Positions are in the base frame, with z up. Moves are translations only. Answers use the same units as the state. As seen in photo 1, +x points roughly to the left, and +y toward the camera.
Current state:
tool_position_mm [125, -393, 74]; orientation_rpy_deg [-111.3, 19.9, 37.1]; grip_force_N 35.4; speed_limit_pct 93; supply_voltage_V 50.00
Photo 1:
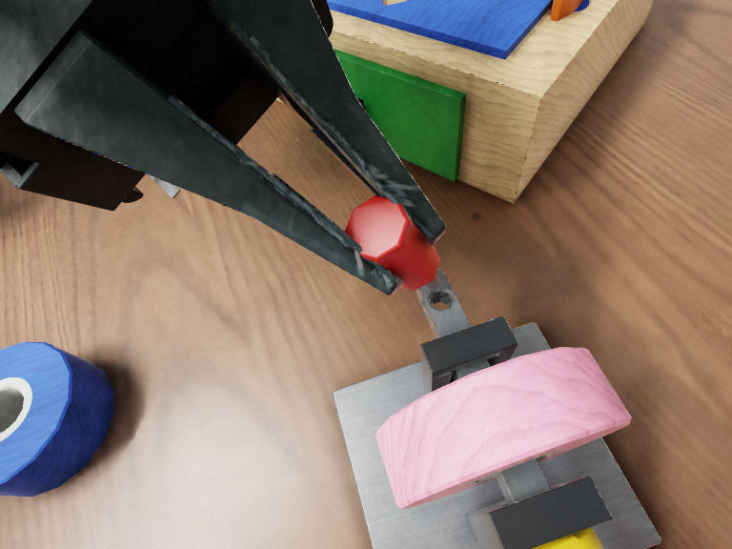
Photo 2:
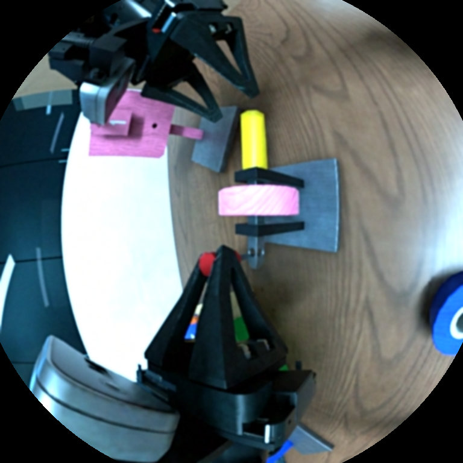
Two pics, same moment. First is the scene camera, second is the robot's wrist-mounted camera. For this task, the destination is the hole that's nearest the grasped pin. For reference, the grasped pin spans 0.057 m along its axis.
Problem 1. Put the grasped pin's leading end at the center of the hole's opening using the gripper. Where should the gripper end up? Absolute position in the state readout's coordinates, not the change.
[124, -391, 69]
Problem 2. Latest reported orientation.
[-111.3, 19.9, 37.1]
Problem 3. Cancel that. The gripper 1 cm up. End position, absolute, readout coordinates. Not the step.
[125, -393, 84]
